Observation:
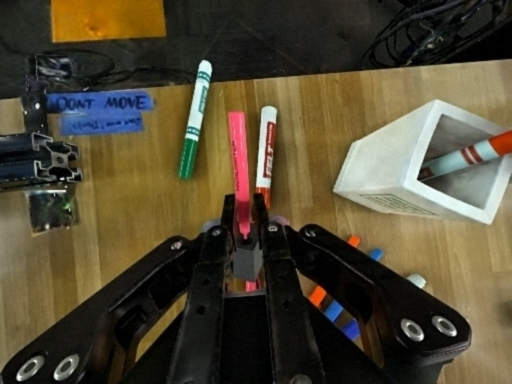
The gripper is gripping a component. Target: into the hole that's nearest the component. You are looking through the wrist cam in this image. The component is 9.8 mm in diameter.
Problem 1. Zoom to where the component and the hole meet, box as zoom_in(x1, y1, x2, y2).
zoom_in(180, 180, 280, 280)
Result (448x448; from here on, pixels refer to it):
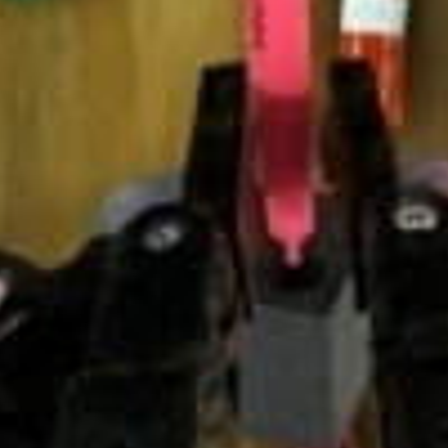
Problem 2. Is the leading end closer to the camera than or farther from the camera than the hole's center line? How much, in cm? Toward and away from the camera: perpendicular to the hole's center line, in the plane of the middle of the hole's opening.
0.00 cm
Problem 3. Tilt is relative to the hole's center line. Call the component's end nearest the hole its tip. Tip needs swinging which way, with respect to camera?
Toward the camera.
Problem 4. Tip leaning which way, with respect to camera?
Away from the camera.
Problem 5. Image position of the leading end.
(294, 263)
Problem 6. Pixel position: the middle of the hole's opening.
(292, 271)
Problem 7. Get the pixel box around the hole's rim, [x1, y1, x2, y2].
[259, 251, 326, 292]
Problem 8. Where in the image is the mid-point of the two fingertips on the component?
(284, 106)
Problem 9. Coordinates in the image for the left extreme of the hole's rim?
(259, 274)
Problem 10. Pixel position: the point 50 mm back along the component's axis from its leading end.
(276, 30)
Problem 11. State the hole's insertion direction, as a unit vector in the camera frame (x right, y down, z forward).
[0.03, 0.93, 0.35]
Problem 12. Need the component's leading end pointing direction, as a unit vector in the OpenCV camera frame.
[0.02, 0.87, 0.49]
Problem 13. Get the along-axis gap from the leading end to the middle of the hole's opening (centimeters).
0.17 cm
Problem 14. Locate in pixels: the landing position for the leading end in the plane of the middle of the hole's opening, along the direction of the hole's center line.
(294, 271)
